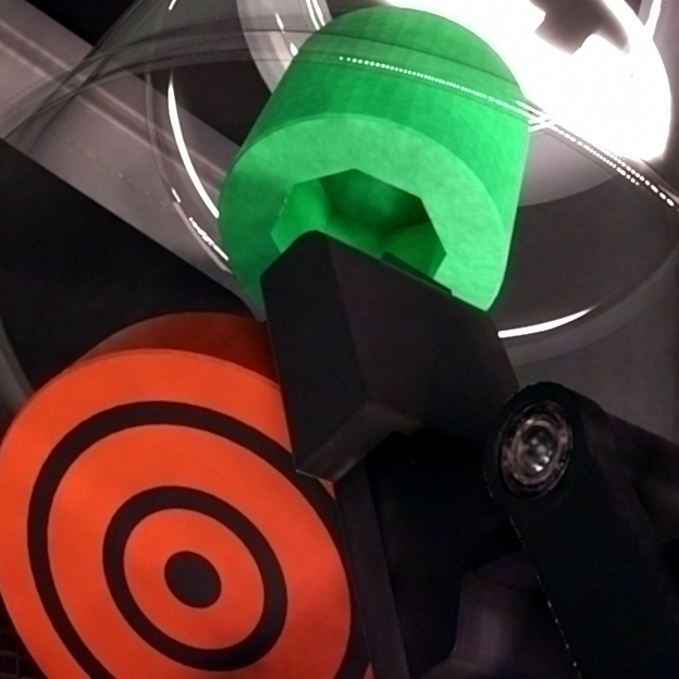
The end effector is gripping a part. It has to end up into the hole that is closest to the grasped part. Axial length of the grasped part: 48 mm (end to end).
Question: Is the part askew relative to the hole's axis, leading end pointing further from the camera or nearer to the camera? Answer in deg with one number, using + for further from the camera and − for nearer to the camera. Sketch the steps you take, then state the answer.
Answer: If it were straight, the part would be seen about 43° from end-on
It's seen about 29° from end-on
Its tail end leans 43 - 29 = 14° nearer to the camera, so its leading end points further from the camera
Answer: +14

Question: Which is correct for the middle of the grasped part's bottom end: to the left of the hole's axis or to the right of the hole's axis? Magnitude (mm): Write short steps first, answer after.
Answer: Leading end at (382, 338), hole at (357, 243)
Gap along the axis ≈ 12.8 mm
Pushed straight in, it lands at (403, 270)
Its miss has a component of 52.1 px to the right
Scale that way ≈ 8.08 px/mm
Offset = 52.1 / 8.08 = 6.4 mm
Answer: Right, 6.4 mm

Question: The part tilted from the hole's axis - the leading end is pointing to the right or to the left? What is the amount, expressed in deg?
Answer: Right, 11°

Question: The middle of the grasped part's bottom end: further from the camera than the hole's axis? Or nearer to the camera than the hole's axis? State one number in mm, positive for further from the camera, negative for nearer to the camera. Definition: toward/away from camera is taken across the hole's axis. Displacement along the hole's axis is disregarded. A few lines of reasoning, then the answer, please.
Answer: Leading end at (382, 338), hole at (357, 243)
Gap along the axis ≈ 12.8 mm
Pushed straight in, it lands at (403, 270)
Its miss has a component of 10.8 px further from the camera
Scale that way ≈ 6.3 px/mm
Offset = 10.8 / 6.3 = 1.7 mm
Answer: +1.7
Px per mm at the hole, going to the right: 8.1
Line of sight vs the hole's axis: 39°
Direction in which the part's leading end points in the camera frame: [0.32, -0.22, 0.92]
